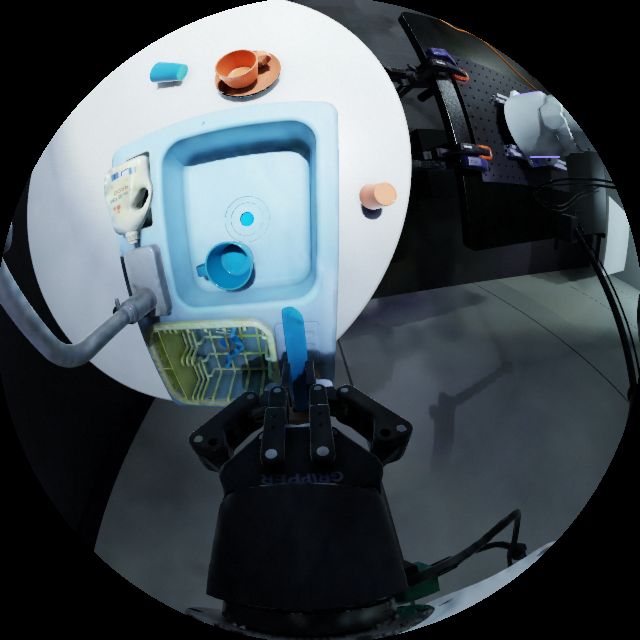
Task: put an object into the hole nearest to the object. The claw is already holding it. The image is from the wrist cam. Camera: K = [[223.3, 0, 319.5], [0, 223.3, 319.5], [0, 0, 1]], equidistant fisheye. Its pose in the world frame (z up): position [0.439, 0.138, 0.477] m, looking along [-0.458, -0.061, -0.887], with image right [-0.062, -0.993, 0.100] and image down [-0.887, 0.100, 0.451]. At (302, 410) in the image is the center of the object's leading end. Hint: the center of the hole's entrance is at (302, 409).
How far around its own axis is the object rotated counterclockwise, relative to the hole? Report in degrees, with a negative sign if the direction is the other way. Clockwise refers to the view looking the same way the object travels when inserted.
19
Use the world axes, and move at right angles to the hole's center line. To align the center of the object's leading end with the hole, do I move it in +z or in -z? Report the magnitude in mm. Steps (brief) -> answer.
Move right ≈ 0.0 mm, along [-0.01, -1.00, -0.08]
Move away from the camera ≈ 4.0 mm, along [0.00, 0.08, -1.00]
z: 0.0 × -0.08 + 4.0 × -1.0 = -4.0 mm
Final answer: -z, 4.0 mm
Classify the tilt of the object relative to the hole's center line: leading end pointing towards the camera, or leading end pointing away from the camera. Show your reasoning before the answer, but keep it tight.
If it were straight, the object would be seen about 40° from end-on
It's seen about 50° from end-on
Its tail end leans 50 - 40 = 10° away from the camera, so its leading end points towards the camera
Final answer: towards
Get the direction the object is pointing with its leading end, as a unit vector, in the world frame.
[-0.99, 0.02, 0.16]
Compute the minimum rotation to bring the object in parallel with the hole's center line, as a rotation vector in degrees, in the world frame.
[0, -9, 0]
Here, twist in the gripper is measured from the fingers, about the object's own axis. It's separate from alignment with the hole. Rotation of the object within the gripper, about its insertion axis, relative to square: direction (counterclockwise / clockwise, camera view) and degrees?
counterclockwise, 19°
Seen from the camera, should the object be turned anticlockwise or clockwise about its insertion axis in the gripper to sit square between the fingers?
Clockwise
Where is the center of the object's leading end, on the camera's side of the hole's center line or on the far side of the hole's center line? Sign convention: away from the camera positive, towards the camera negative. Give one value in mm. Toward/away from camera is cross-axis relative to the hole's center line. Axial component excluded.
-4.0
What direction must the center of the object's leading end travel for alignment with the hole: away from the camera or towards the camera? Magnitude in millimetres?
away, 4.0 mm
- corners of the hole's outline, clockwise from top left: (292, 407), (312, 405), (312, 411), (292, 412)
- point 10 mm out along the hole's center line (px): (301, 402)
